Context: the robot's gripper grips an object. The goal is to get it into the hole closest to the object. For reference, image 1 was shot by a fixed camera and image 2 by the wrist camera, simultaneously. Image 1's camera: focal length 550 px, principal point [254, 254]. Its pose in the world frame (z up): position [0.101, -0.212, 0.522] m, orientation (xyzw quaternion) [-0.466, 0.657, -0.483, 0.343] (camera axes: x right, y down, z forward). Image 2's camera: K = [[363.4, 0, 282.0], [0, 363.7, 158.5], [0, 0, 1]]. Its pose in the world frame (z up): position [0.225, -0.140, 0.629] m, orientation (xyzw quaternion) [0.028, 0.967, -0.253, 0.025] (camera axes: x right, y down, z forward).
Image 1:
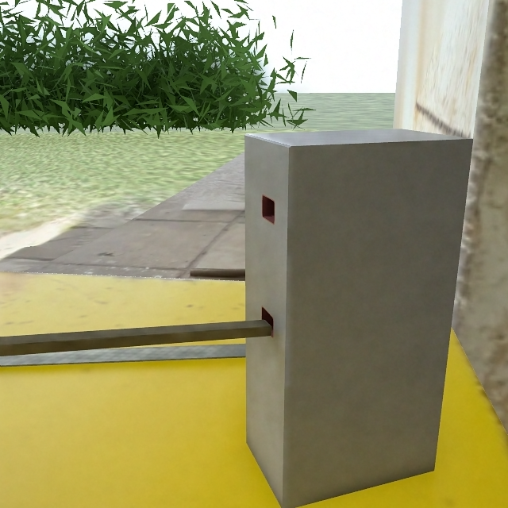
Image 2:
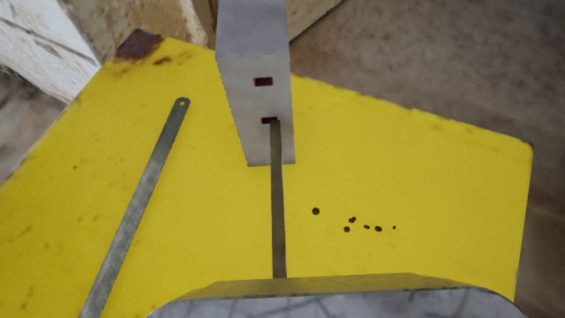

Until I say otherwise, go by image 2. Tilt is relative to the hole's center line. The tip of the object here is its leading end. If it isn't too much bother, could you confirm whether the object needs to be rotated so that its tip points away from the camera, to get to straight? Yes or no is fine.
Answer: No
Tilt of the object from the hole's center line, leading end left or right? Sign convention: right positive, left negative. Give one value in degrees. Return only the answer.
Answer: 0
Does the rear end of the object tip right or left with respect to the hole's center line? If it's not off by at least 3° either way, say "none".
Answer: none
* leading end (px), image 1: [268, 327]
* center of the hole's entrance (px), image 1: [267, 321]
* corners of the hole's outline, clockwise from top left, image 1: [261, 306], [273, 318], [273, 338], [261, 325]
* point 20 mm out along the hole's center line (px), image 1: [200, 331]
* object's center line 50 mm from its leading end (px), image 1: [85, 340]
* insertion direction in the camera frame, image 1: [0.94, -0.10, 0.32]
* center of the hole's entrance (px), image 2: [269, 120]
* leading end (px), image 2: [275, 121]
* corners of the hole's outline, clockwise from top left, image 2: [260, 117], [276, 116], [277, 122], [261, 123]
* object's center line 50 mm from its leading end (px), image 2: [277, 197]
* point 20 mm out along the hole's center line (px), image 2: [270, 149]
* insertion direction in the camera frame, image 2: [-0.04, -0.87, 0.49]
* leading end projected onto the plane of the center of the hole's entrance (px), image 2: [275, 120]
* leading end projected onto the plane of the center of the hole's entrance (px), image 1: [271, 327]
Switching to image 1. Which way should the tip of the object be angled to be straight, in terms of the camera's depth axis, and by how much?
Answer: Toward the camera, 2°
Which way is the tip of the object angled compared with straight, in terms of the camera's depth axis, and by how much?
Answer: Away from the camera, 2°
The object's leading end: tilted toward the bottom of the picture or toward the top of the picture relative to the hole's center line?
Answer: down
